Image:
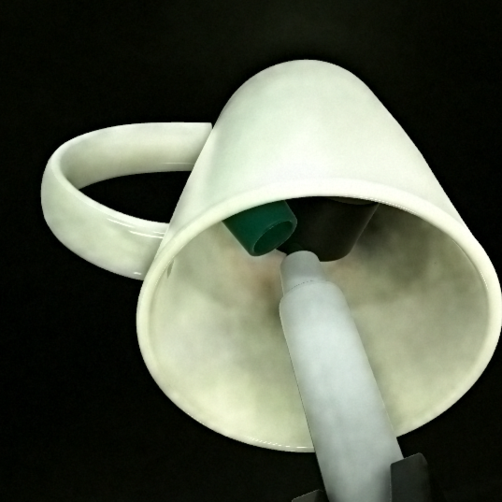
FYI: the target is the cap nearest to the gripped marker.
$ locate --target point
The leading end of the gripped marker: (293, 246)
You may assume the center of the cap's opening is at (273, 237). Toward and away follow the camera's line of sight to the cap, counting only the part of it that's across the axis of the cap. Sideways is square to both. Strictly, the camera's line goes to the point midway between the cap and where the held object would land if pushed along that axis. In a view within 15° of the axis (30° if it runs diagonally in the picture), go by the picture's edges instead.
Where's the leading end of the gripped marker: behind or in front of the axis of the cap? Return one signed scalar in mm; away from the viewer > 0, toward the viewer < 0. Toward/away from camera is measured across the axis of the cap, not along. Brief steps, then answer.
Leading end at (293, 246), cap at (273, 237)
Gap along the axis ≈ 3.4 mm
Pushed straight in, it lands at (286, 237)
Its miss has a component of 7.3 px away from the viewer
Scale that way ≈ 1.29 px/mm
Offset = 7.3 / 1.29 = 5.7 mm
Answer: 5.7
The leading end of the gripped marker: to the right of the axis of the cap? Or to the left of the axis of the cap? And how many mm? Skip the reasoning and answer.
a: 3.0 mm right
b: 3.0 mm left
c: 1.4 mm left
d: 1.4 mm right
a
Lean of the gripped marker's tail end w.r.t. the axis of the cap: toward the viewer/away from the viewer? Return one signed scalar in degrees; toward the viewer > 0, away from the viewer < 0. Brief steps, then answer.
If it were straight, the gripped marker would be seen about 70° from end-on
It's seen about 46° from end-on
Its tail end leans 70 - 46 = 24° toward the viewer, so its leading end points away from the viewer
Answer: 24
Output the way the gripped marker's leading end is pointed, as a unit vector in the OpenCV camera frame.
[-0.14, -0.77, 0.62]
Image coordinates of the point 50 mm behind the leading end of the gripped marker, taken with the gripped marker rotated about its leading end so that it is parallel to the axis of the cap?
(398, 393)
